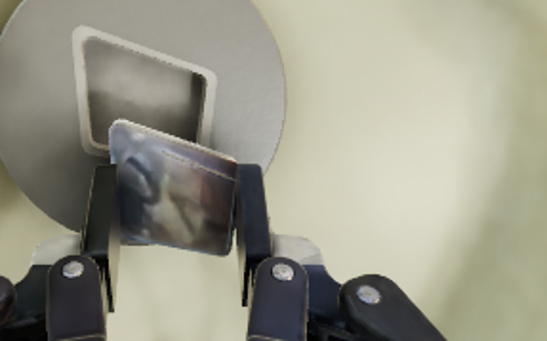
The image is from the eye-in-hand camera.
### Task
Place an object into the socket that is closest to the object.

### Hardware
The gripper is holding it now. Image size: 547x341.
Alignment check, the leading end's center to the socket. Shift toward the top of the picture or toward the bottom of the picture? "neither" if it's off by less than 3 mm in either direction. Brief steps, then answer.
Leading end at (170, 181), socket at (141, 102)
Gap along the axis ≈ 5.5 mm
Pushed straight in, it lands at (169, 178)
Its miss has a component of 76.6 px toward the bottom of the picture
Scale that way ≈ 3.0 px/mm
Offset = 76.6 / 3.0 = 25.5 mm
Answer: Up

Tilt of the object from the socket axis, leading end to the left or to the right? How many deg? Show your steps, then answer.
Leading end at (170, 181)
10 mm back along its center line: (171, 188)
If it were straight, that would be at (173, 188)
The difference has a component of 1.9 px to the left
At about 3.25 px/mm, that's 1.9 / 3.25 = 0.6 mm
Its back end leans asin(0.6 / 10) = 3° that way, so its leading end points to the right
Answer: Right, 3°

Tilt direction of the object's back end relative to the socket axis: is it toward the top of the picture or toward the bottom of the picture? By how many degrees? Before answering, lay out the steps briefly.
Leading end at (170, 181)
10 mm back along its center line: (171, 188)
If it were straight, that would be at (173, 188)
The difference has a component of 0.3 px toward the top of the picture
At about 3.19 px/mm, that's 0.3 / 3.19 = 0.1 mm
Its back end leans asin(0.1 / 10) = 1° that way, so its leading end points toward the bottom of the picture
Answer: Up, 1°

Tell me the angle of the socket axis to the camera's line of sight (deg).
5°

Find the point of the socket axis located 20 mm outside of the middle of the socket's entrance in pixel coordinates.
(143, 107)

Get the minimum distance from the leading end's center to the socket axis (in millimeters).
27.1 mm
